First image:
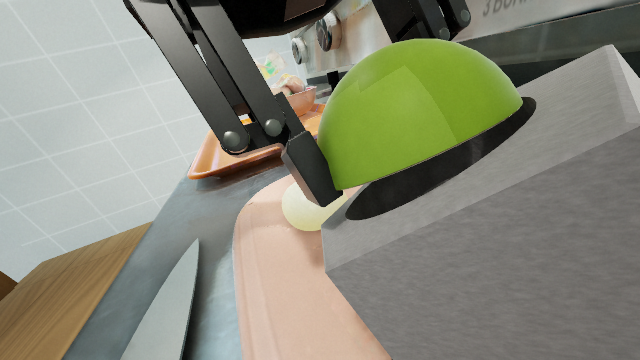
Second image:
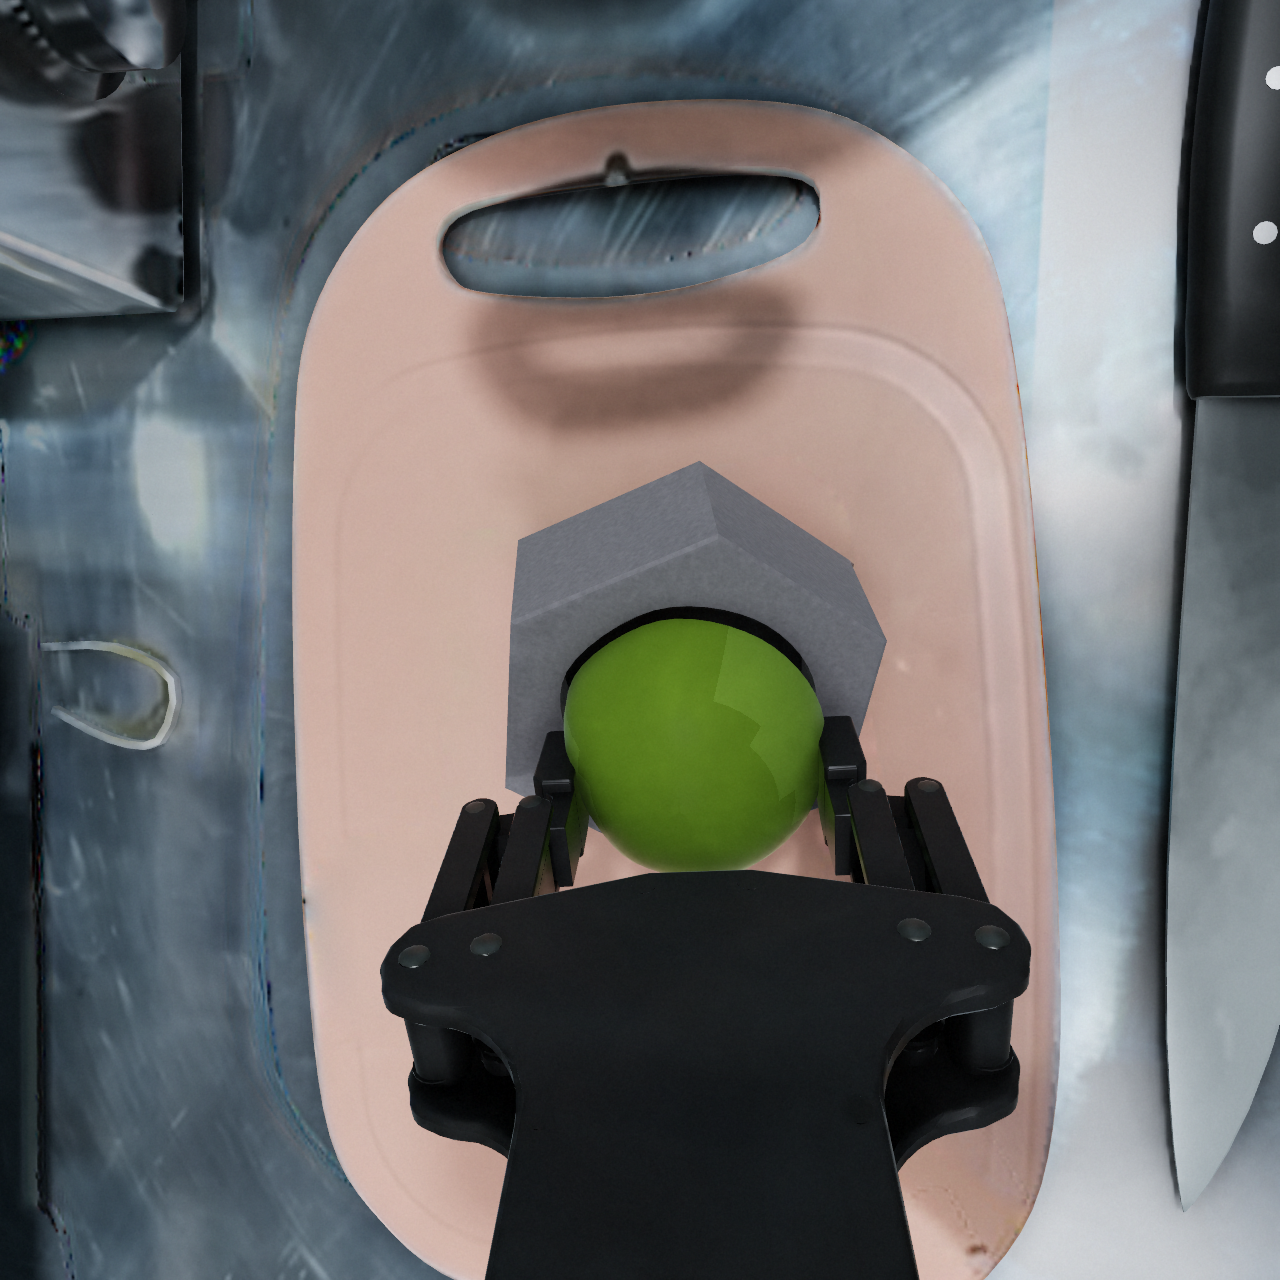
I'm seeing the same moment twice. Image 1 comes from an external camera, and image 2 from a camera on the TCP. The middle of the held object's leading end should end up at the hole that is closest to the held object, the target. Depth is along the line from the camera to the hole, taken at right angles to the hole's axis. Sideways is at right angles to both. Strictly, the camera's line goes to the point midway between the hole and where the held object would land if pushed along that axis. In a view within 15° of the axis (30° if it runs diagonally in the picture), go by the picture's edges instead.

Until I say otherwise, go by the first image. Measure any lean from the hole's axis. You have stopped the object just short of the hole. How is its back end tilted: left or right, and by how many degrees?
Right, 11°
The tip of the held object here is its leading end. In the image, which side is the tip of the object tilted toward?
Left
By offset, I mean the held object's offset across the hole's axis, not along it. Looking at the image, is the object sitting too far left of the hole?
Yes
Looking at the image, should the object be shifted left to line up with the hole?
No
